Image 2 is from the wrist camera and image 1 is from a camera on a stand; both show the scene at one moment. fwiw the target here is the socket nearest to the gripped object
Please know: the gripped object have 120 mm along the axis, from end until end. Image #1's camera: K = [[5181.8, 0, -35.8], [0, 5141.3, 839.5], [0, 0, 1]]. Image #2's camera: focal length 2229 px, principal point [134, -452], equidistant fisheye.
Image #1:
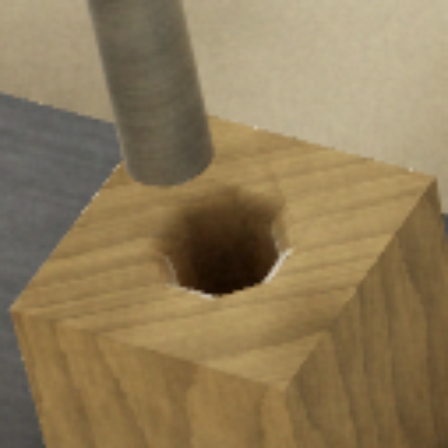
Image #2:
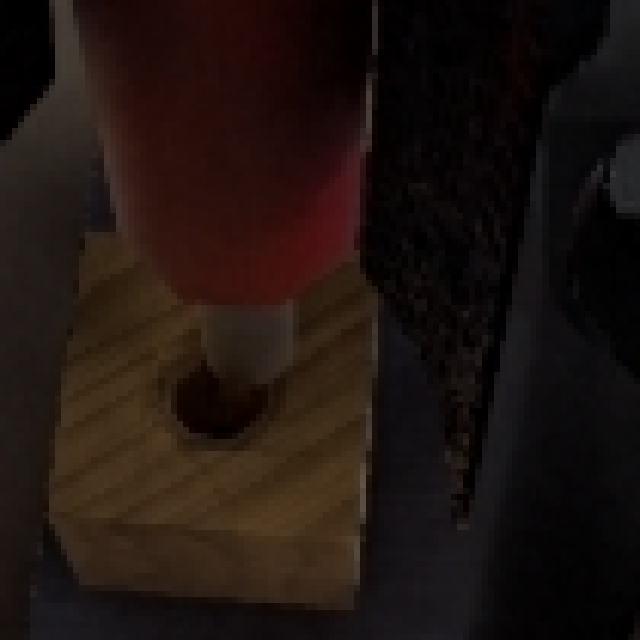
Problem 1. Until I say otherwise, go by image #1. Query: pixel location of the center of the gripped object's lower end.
[170, 160]

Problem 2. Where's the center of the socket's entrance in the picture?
[222, 241]

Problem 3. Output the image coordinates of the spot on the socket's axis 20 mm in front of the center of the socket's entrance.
[189, 86]

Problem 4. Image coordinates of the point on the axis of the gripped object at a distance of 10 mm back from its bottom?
[152, 80]

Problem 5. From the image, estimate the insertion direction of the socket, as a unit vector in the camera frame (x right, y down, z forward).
[0.19, 0.62, 0.76]

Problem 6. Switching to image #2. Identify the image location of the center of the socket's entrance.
[216, 382]

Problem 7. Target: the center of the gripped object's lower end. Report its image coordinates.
[248, 345]

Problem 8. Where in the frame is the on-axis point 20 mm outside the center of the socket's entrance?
[205, 317]

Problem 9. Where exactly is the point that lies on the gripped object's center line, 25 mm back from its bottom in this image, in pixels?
[243, 260]

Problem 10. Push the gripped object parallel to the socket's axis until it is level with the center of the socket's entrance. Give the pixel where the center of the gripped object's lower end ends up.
[252, 377]

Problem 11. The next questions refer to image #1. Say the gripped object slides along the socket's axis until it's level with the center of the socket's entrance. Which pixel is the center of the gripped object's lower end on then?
[187, 238]

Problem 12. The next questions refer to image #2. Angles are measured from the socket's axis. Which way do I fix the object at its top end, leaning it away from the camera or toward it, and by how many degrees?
Away from the camera, 2°

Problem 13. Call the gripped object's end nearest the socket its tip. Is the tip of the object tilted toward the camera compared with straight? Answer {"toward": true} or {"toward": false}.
{"toward": false}

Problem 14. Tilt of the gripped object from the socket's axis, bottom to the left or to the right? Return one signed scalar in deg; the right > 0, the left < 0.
-1
